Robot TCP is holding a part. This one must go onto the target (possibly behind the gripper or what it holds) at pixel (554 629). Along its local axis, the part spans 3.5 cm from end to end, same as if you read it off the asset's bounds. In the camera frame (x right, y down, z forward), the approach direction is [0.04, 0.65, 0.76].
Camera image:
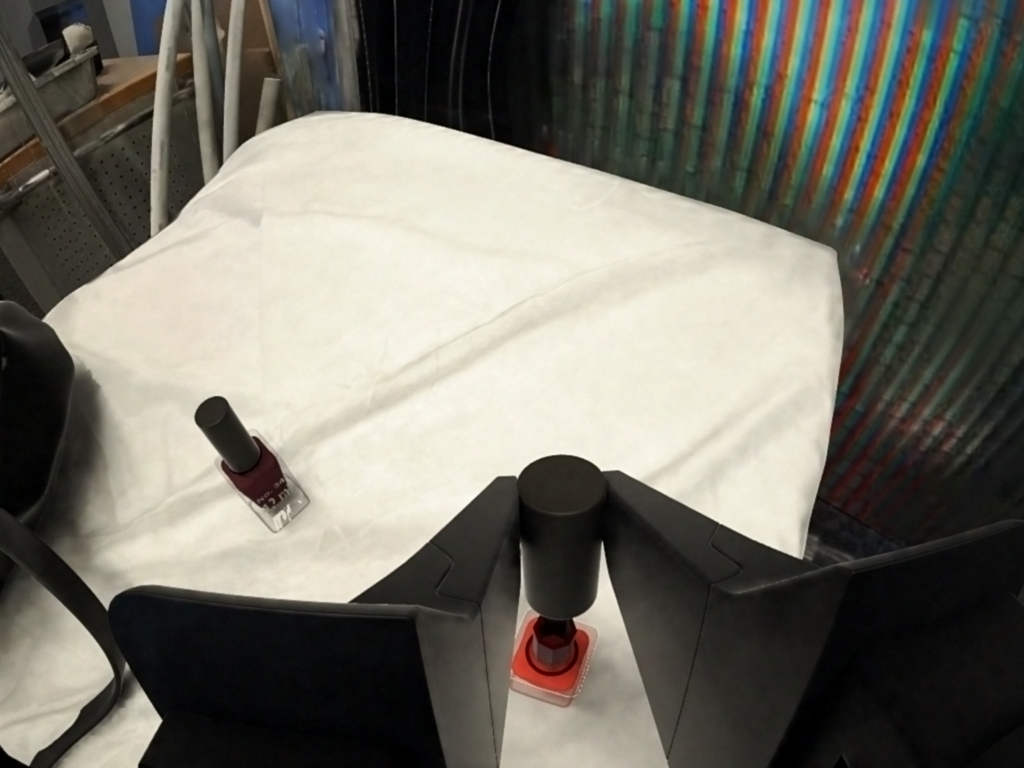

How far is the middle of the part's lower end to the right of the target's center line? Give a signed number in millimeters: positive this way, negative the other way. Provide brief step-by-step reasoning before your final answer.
Lower end at (560, 590), target at (554, 629)
Gap along the axis ≈ 35.1 mm
Pushed straight on, it lands at (555, 627)
Its miss has a component of 0.8 px to the right
Scale that way ≈ 3.47 px/mm
Offset = 0.8 / 3.47 = 0.2 mm
Answer: 0.2
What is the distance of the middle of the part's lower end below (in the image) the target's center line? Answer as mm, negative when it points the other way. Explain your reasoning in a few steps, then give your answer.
Lower end at (560, 590), target at (554, 629)
Gap along the axis ≈ 35.1 mm
Pushed straight on, it lands at (555, 627)
Its miss has a component of 1.9 px toward the top of the picture
Scale that way ≈ 3.25 px/mm
Offset = 1.9 / 3.25 = 0.6 mm
Answer: -0.6
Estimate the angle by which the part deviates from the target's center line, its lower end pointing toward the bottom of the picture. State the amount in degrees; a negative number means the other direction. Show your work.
Lower end at (560, 590)
30 mm back along its center line: (561, 499)
If it were straight, that would be at (567, 538)
The difference has a component of 42.5 px toward the top of the picture
At about 4.81 px/mm, that's 42.5 / 4.81 = 8.8 mm
Its top leans asin(8.8 / 30) = 17° that way, so its lower end points toward the bottom of the picture
Answer: 17
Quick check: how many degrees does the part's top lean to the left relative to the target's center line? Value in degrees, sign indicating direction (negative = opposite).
1
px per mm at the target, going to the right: 3.5
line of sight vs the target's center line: 14°
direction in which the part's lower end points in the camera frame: [0.06, 0.84, 0.53]
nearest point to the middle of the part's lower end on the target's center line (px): (560, 592)
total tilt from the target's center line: 17°
